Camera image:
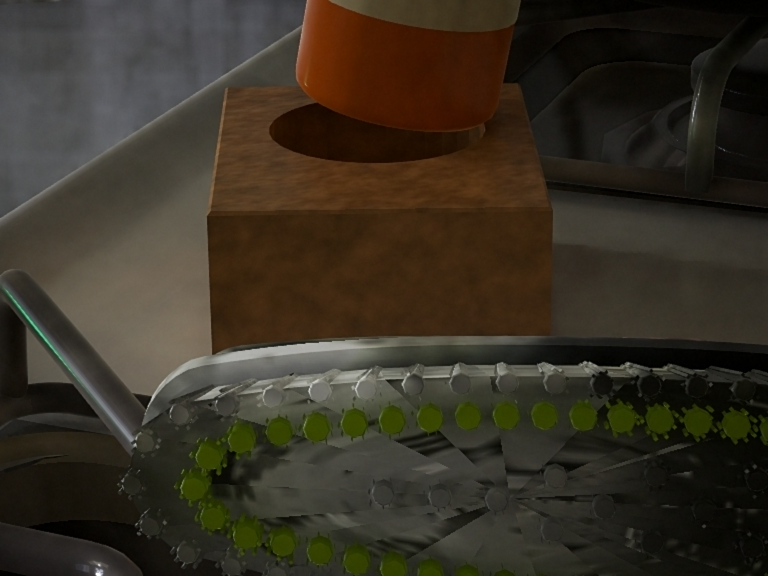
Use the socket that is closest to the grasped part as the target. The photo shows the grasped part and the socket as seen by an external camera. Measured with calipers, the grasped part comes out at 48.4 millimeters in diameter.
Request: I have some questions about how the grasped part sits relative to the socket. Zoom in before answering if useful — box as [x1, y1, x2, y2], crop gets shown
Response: [130, 0, 590, 460]
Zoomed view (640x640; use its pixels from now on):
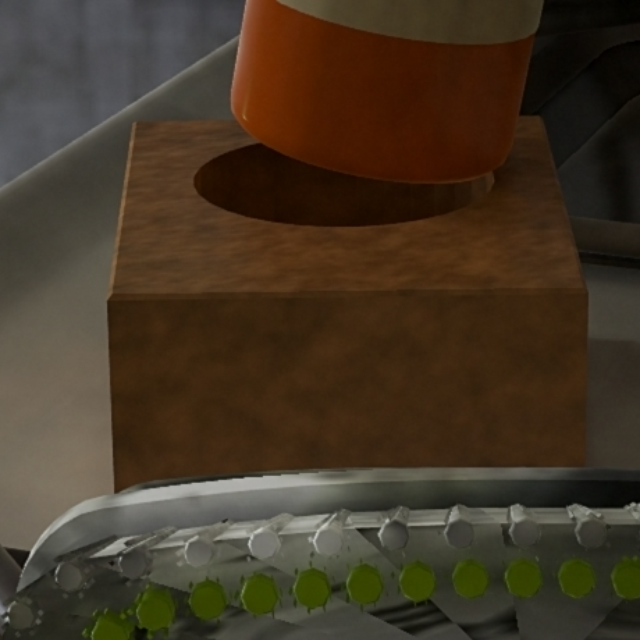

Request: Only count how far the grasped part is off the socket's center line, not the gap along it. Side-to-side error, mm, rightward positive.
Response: 4 mm

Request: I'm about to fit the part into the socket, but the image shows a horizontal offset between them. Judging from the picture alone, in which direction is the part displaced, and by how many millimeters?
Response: Right, 4 mm.

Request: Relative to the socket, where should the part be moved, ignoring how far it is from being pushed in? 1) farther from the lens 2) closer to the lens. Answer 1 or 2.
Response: 2

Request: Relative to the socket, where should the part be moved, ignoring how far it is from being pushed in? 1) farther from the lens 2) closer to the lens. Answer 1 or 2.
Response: 2

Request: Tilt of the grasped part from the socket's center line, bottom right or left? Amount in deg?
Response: 10 degrees left

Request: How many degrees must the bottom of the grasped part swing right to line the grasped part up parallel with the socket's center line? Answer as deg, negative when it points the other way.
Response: 10
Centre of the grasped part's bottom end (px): (367, 140)
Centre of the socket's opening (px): (343, 178)
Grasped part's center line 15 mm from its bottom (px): (383, 55)
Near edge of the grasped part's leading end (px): (368, 183)
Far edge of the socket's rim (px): (343, 134)
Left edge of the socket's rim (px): (193, 179)
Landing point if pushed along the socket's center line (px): (367, 163)
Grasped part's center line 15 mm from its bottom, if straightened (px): (367, 54)
